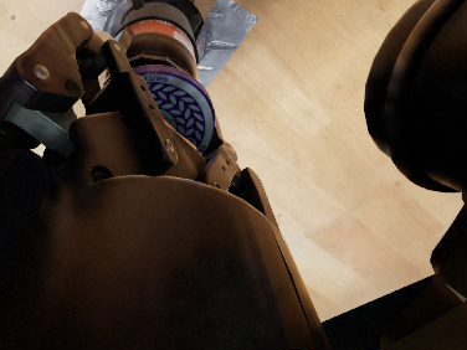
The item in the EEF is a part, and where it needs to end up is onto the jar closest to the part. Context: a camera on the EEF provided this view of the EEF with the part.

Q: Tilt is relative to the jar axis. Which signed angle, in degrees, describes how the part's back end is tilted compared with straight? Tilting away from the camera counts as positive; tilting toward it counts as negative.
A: -3°
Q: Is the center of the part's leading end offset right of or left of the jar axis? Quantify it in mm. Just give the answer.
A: 4.6 mm right
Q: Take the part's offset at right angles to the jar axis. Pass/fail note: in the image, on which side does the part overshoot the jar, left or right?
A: Right
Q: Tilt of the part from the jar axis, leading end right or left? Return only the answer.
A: Left
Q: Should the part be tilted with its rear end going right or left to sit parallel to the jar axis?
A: Left
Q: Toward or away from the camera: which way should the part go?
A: Away from the camera
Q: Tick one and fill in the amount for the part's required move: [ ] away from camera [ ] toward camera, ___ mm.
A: Away from camera, 3.0 mm
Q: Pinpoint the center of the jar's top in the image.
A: (148, 100)
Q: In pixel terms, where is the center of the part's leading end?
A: (153, 121)
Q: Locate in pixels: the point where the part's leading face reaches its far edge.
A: (148, 169)
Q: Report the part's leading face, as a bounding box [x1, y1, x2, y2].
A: [92, 64, 213, 169]
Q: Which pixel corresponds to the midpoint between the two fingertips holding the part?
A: (161, 73)
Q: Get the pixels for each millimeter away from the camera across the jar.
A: 1.3
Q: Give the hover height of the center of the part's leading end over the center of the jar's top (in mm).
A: 25.7
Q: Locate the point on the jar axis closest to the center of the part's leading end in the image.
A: (145, 124)
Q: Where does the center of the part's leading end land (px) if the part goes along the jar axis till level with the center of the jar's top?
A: (155, 97)
